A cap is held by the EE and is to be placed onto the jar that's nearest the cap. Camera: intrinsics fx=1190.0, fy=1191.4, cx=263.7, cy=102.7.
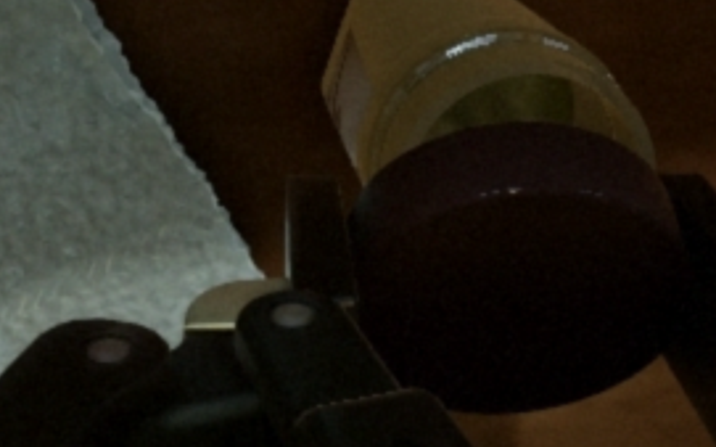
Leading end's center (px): (501, 243)
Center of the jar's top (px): (525, 190)
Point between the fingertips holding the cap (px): (489, 234)
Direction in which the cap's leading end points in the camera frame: [0.00, -0.66, 0.75]
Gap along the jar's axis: 12.9 mm
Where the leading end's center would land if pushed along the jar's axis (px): (478, 207)
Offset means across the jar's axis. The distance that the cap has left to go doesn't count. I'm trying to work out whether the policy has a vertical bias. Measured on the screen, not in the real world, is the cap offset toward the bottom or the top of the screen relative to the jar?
Bottom
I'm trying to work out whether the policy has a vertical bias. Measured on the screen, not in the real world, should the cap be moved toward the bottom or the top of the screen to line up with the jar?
Top
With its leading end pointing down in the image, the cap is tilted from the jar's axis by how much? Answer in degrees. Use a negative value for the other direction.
-25
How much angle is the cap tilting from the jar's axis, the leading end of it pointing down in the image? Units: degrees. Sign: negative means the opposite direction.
-25
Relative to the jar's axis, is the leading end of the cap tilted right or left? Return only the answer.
Right
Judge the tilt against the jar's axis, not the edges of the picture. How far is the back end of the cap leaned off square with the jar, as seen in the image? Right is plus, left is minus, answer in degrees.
-3°
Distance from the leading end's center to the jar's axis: 7.2 mm
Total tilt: 25°
